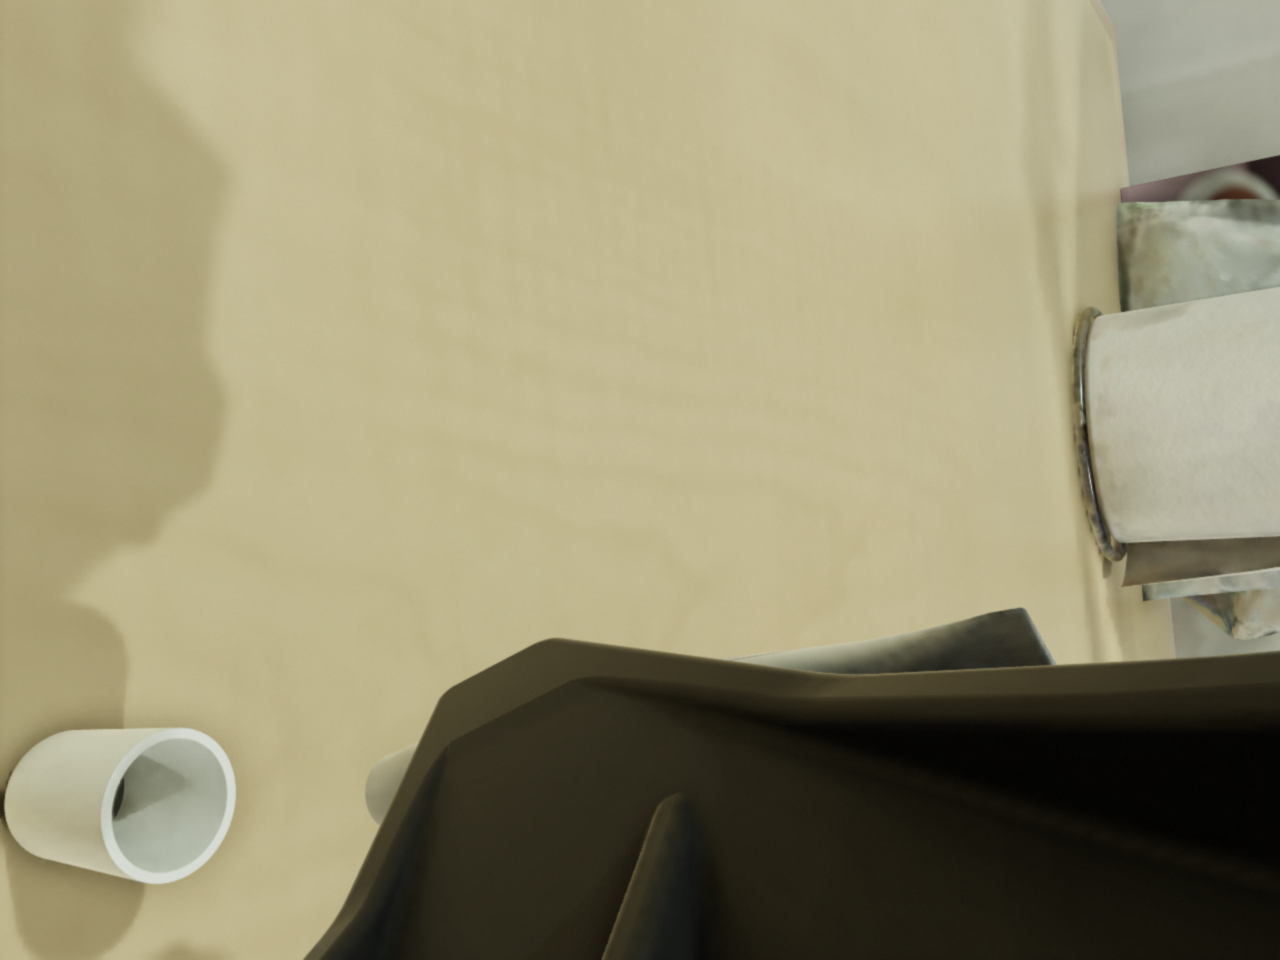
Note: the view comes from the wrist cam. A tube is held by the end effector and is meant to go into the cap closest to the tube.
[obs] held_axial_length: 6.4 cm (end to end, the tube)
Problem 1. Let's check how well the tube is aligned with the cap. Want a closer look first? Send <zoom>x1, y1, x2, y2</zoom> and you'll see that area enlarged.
<zoom>0, 480, 470, 950</zoom>
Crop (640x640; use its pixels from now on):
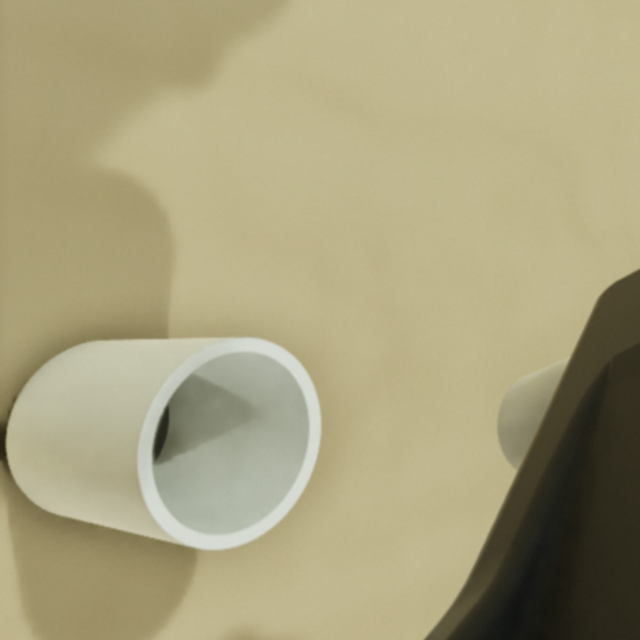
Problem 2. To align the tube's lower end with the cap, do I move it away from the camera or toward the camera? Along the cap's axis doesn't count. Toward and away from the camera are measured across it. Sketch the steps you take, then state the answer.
Leading end at (527,426), cap at (234,441)
Gap along the axis ≈ 22.2 mm
Pushed straight in, it lands at (321,407)
Its miss has a component of 78.5 px away from the camera
Scale that way ≈ 11.14 px/mm
Offset = 78.5 / 11.14 = 7.0 mm
Answer: Toward
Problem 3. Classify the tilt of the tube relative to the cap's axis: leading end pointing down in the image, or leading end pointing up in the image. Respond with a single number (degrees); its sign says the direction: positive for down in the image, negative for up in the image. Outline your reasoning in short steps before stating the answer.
Leading end at (527,426)
10 mm back along its center line: (635,412)
If it were straight, that would be at (636,435)
The difference has a component of 22.4 px up in the image
At about 15.66 px/mm, that's 22.4 / 15.66 = 1.4 mm
Its back end leans asin(1.4 / 10) = 8° that way, so its leading end points down in the image
Answer: +8
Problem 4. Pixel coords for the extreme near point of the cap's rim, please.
(155,435)
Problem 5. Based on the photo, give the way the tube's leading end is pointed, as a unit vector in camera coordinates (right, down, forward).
[-0.83, 0.23, 0.50]
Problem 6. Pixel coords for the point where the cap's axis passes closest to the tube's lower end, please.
(444,465)
